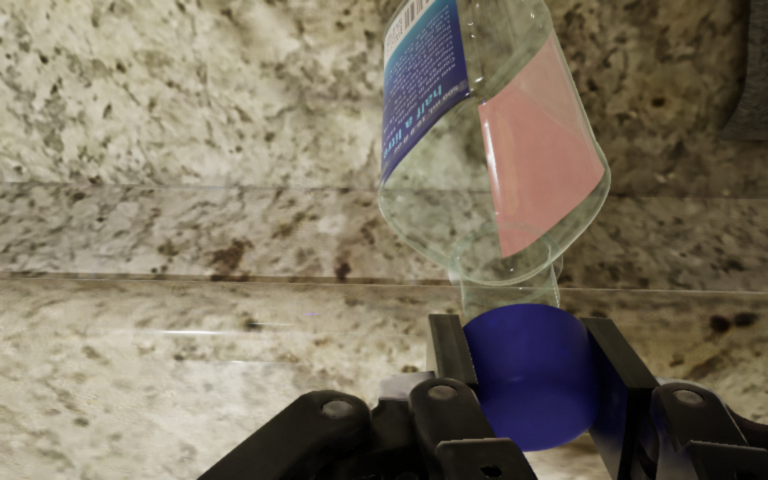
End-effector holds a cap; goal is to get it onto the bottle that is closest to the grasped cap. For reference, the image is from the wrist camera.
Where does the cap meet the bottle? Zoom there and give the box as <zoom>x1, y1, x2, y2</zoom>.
<zoom>400, 170, 710, 480</zoom>
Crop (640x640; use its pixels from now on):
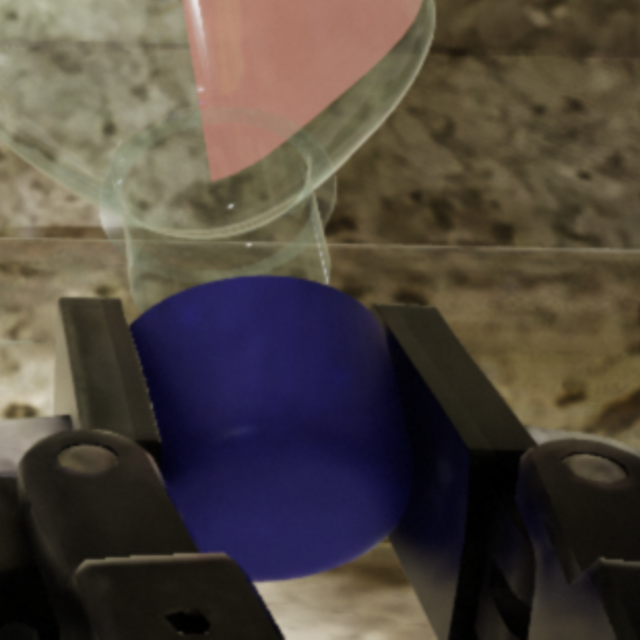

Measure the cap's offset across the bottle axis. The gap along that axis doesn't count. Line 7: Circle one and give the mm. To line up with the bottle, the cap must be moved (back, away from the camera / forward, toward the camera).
Back, away from the camera, 8.0 mm

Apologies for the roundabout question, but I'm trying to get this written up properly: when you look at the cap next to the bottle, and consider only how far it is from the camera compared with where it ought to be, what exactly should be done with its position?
Move it farther from the camera

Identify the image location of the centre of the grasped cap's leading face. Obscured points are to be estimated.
(246, 365)

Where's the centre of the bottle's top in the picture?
(229, 277)

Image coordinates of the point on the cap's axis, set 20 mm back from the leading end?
(271, 519)

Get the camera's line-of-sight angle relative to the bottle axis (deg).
47 deg

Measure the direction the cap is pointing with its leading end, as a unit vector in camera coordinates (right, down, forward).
[0.01, -0.68, 0.73]

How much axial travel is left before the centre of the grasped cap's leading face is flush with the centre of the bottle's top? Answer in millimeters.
21.1 mm

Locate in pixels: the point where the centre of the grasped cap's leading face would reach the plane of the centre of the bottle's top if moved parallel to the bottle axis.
(224, 233)

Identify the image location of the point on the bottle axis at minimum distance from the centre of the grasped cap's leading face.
(251, 409)

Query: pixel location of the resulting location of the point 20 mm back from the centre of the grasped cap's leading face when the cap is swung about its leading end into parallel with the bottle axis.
(272, 517)
